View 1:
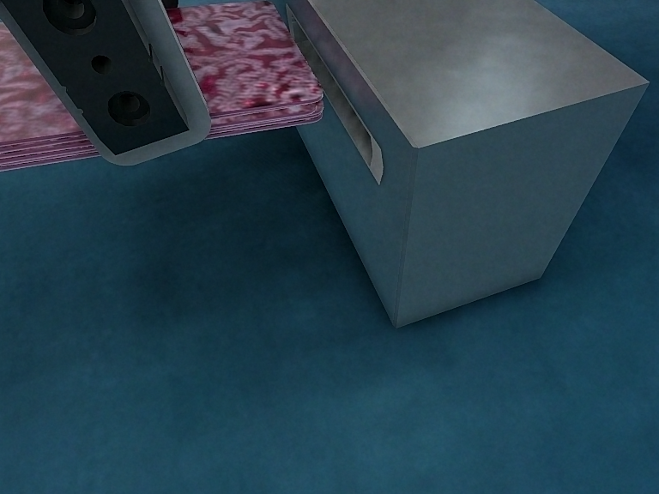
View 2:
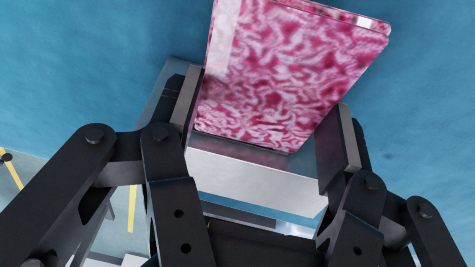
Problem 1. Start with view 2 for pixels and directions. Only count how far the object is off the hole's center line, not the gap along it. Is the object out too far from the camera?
No

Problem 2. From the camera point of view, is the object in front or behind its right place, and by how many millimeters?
In front, 2.9 mm

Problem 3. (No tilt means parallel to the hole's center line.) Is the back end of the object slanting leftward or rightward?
It slants rightward.

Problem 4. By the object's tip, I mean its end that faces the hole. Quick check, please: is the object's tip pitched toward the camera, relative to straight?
No

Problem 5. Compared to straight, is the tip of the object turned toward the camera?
No

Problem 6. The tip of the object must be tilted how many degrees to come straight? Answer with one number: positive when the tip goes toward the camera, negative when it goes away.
+6°

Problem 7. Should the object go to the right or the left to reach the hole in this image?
The left

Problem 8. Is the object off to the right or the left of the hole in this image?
The right

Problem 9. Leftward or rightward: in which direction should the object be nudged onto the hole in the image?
Leftward

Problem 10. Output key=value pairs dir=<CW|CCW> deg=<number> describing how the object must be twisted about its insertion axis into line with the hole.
dir=CW deg=2

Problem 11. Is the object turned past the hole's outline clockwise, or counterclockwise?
counterclockwise
